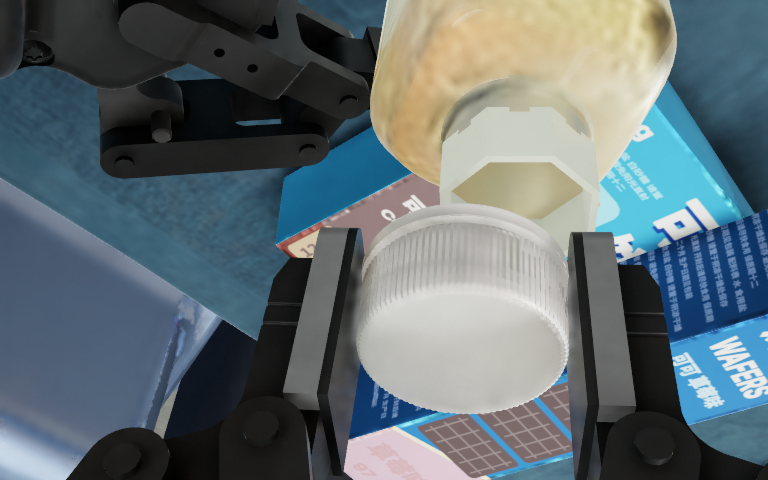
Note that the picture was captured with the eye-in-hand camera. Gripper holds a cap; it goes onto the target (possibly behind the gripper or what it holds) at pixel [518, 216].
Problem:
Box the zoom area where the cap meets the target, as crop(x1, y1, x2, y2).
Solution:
crop(300, 10, 700, 410)
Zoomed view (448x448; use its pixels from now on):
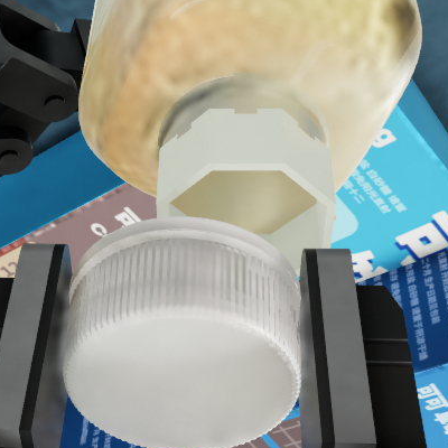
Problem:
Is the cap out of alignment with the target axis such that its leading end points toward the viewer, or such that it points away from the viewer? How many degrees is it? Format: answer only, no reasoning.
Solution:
toward, 1 degree
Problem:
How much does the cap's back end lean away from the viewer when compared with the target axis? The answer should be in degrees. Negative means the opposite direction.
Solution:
1
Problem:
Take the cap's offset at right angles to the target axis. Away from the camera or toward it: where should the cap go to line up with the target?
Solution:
Toward it
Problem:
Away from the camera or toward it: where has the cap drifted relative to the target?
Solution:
Away from it
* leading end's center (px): [183, 299]
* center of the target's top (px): [245, 230]
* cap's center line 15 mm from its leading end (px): [181, 373]
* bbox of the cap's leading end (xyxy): [69, 215, 300, 370]
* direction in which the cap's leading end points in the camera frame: [0.09, -0.71, 0.69]
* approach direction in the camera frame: [0.09, -0.70, 0.70]
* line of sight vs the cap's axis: 48 degrees
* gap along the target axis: 14.2 mm
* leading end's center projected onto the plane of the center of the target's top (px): [185, 237]
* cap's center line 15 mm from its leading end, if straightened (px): [181, 372]
